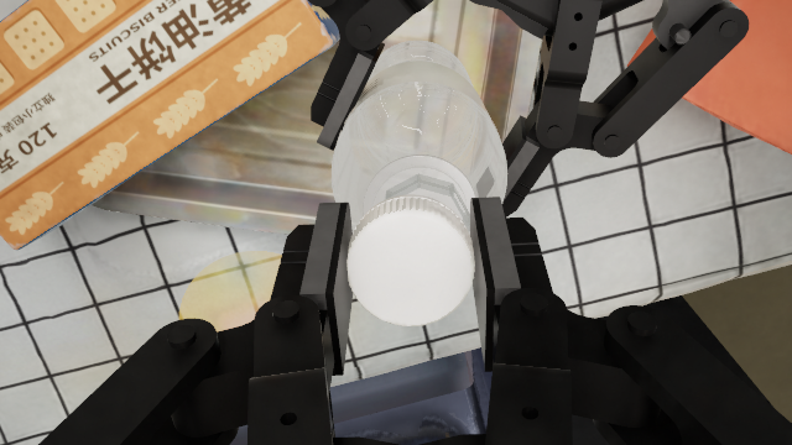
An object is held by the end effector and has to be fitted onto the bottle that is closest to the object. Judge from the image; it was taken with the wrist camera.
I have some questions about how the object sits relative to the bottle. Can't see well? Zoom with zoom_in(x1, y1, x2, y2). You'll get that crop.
zoom_in(290, 170, 490, 370)
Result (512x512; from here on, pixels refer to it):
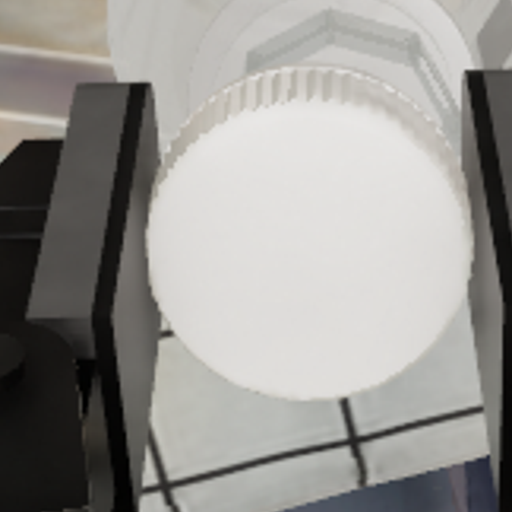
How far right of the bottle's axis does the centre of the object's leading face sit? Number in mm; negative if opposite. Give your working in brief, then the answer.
Leading end at x=310, y=207, bottle at x=343, y=147
Gap along the axis ≈ 10.3 mm
Pushed straight on, it lands at x=310, y=170
Its miss has a component of 33.4 px left
Scale that way ≈ 10.05 px/mm
Offset = 33.4 / 10.05 = 3.3 mm
=> -3.3
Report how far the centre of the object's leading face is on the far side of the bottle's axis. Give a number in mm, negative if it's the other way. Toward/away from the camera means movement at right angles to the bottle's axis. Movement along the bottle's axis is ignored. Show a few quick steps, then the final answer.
Leading end at x=310, y=207, bottle at x=343, y=147
Gap along the axis ≈ 10.3 mm
Pushed straight on, it lands at x=310, y=170
Its miss has a component of 22.2 px away from the camera
Scale that way ≈ 9.52 px/mm
Offset = 22.2 / 9.52 = 2.3 mm
=> +2.3
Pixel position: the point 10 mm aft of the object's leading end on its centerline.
x=308, y=250
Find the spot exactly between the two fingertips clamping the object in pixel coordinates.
x=310, y=197
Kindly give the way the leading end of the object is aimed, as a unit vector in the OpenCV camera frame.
[0.03, -0.34, 0.94]
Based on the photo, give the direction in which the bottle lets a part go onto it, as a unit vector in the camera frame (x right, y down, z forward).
[0.02, -0.32, 0.95]
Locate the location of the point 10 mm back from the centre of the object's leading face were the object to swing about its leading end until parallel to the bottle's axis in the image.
x=309, y=248
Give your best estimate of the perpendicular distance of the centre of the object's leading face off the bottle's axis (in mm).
4.1
